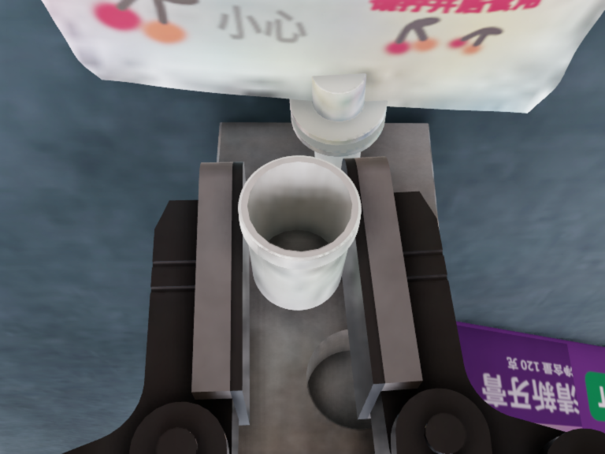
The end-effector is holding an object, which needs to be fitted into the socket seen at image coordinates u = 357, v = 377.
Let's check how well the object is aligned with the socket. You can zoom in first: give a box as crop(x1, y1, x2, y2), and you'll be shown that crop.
crop(100, 84, 470, 454)
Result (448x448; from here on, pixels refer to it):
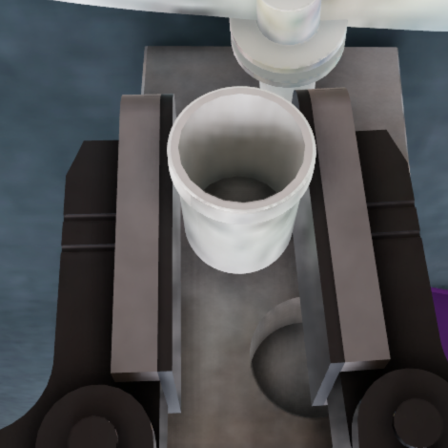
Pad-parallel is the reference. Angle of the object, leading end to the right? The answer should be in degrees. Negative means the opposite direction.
0
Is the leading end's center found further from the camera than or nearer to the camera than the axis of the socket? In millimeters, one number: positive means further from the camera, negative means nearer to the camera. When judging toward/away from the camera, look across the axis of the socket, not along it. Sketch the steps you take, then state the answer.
Leading end at [238, 228], socket at [311, 355]
Gap along the axis ≈ 21.2 mm
Pushed straight in, it lands at [239, 283]
Its miss has a component of 63.1 px further from the camera
Scale that way ≈ 6.15 px/mm
Offset = 63.1 / 6.15 = 10.3 mm
=> 10.3
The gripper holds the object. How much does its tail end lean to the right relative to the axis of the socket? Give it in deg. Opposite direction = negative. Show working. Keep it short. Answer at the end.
Leading end at [238, 228]
20 mm back along its center line: [241, 154]
If it were straight, that would be at [237, 156]
The difference has a component of 3.4 px to the right
At about 8.54 px/mm, that's 3.4 / 8.54 = 0.4 mm
Its tail end leans asin(0.4 / 20) = 1° that way, so its leading end points to the left
=> 1
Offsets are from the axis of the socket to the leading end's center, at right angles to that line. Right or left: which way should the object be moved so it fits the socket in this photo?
right
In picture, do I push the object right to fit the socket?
Yes
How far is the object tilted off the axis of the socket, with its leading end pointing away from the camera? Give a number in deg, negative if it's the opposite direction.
-1
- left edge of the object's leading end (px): [186, 222]
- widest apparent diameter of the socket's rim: 125 px
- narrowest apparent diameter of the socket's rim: 120 px
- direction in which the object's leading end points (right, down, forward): [-0.02, 0.49, 0.87]
